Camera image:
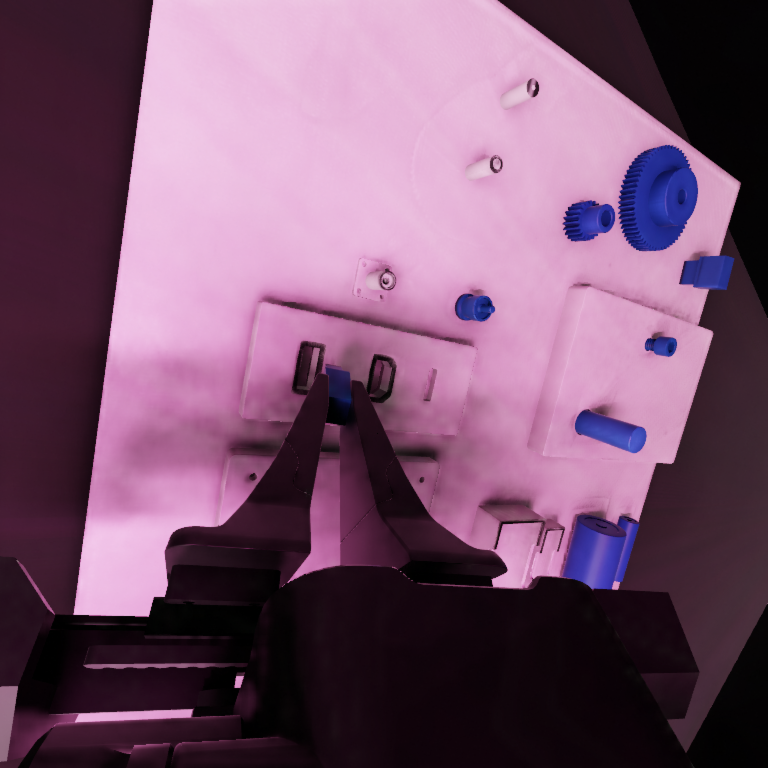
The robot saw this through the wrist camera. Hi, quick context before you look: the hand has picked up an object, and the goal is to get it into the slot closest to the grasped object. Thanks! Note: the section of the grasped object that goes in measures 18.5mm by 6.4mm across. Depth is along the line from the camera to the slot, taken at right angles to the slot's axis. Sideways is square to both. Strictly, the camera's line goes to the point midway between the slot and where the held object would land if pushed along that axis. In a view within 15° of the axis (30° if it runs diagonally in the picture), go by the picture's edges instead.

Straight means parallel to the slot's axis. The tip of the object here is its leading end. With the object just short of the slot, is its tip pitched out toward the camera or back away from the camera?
Back away from the camera

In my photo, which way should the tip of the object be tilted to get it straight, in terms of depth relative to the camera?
Toward the camera

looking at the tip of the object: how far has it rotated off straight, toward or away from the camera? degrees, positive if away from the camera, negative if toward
+9°

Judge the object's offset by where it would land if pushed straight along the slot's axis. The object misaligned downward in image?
Yes

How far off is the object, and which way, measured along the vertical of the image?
2 mm toward the bottom

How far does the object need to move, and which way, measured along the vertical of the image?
2 mm toward the top

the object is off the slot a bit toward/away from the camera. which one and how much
away, 4 mm

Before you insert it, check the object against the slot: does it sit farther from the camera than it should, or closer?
Farther

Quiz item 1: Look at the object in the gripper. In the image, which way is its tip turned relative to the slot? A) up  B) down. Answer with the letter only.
A

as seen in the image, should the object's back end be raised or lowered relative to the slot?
it should be raised.
